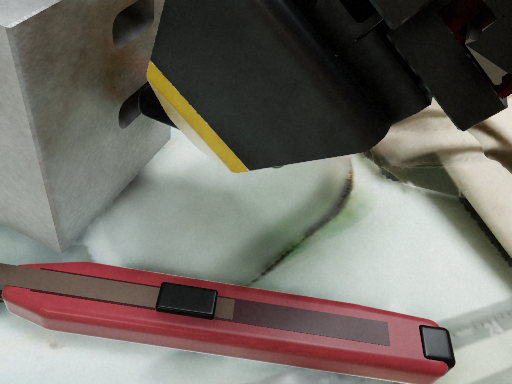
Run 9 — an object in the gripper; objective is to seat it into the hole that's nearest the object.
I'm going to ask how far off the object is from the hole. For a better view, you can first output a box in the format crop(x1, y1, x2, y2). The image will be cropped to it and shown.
crop(90, 30, 210, 150)
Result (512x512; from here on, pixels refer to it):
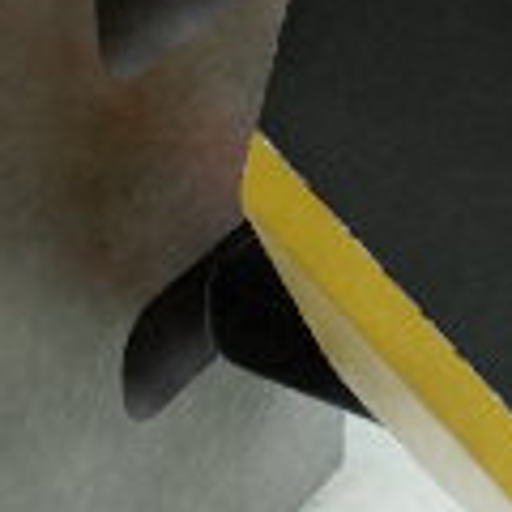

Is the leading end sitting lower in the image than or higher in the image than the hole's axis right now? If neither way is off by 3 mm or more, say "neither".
Higher

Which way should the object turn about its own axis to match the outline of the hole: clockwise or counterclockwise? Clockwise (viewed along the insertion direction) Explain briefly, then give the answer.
Across its leading end, its midline runs from [256, 306] to [259, 205]
Matched to the hole, that would run from [258, 304] to [256, 207]
So it's rolled about 4° clockwise
So: Counterclockwise

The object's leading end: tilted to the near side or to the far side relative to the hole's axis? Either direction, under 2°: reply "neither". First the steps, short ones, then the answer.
If it were straight, the object would be seen about 64° from end-on
It's seen about 64° from end-on
Its back end leans 64 - 64 = 0°
So: neither

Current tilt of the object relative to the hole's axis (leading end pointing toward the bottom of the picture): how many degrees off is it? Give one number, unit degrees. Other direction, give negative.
1

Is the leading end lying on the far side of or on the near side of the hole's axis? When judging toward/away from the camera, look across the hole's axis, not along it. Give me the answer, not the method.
Far side

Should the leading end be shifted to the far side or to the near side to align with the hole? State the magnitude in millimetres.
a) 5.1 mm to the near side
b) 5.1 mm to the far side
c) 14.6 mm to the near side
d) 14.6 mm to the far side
a
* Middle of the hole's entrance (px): [201, 316]
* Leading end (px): [257, 256]
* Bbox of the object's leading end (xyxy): [191, 168, 319, 339]
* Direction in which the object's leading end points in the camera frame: [-0.91, -0.39, 0.17]
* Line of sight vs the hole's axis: 63°
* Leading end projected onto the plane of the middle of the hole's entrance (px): [256, 256]
